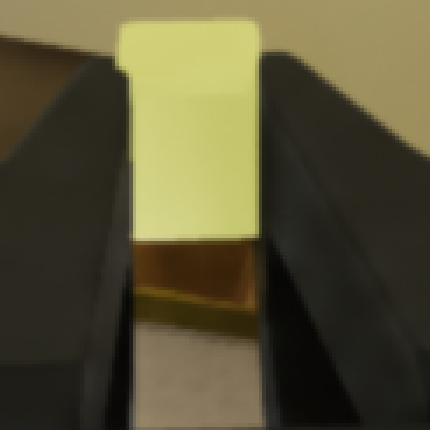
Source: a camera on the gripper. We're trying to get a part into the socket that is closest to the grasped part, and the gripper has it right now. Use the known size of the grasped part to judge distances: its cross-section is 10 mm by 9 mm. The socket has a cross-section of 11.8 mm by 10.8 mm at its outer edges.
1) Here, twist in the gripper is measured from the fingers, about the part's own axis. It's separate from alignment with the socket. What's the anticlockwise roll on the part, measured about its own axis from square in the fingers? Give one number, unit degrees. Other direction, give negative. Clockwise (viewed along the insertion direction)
-3.8
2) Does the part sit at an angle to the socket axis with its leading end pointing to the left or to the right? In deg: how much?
16.0 degrees right
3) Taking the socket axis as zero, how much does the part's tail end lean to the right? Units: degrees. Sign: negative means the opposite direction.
-16.0
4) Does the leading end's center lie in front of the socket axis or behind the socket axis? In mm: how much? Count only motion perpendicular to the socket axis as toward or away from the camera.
4.5 mm in front
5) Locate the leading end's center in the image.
(195, 209)
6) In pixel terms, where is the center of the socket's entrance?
(195, 251)
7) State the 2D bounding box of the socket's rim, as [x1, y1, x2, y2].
[119, 193, 275, 311]
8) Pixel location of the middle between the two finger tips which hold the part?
(189, 129)
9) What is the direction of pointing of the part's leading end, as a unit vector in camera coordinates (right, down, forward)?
[0.05, 0.87, 0.49]
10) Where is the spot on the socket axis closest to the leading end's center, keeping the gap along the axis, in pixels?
(218, 178)
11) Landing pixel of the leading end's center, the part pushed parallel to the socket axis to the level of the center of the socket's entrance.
(173, 283)
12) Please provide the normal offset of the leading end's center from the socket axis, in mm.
4.6
